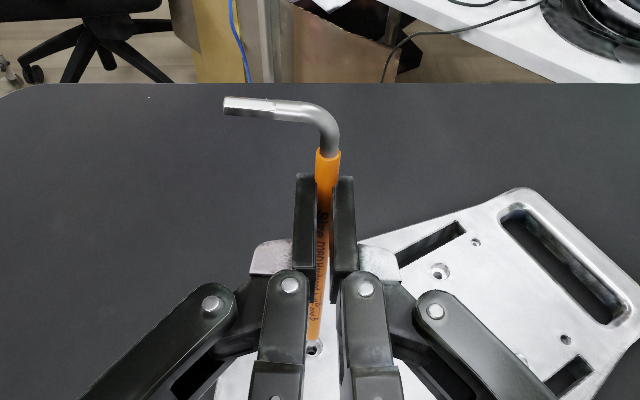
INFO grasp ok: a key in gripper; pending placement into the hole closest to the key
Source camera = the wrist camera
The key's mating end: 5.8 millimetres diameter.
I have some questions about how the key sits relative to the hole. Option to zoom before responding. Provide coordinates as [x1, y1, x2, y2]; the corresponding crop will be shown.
[250, 300, 350, 400]
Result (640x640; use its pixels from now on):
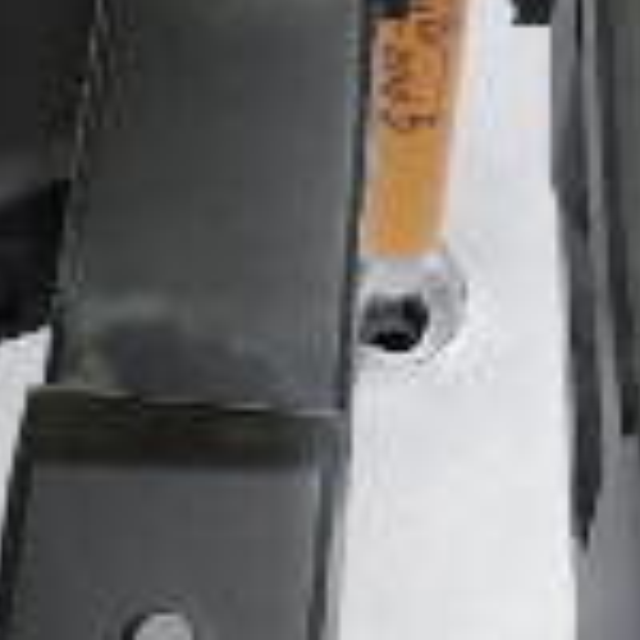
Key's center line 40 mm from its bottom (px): [411, 50]
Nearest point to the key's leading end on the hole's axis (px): [402, 217]
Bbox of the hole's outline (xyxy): [333, 233, 459, 361]
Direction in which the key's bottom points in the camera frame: [-0.05, 0.66, 0.75]
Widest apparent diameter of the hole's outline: 129 px
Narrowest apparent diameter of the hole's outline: 126 px
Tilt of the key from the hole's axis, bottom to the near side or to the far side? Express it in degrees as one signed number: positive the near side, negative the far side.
+5.0
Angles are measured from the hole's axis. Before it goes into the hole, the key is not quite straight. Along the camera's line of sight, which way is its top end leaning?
Away from the camera
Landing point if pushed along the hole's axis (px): [387, 350]
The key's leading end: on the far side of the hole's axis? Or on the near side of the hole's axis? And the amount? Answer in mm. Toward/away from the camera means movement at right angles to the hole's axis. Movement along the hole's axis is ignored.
Near side, 5.0 mm
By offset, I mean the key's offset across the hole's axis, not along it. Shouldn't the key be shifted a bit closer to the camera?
No
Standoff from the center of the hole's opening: 21.0 mm
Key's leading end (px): [393, 273]
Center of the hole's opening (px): [396, 296]
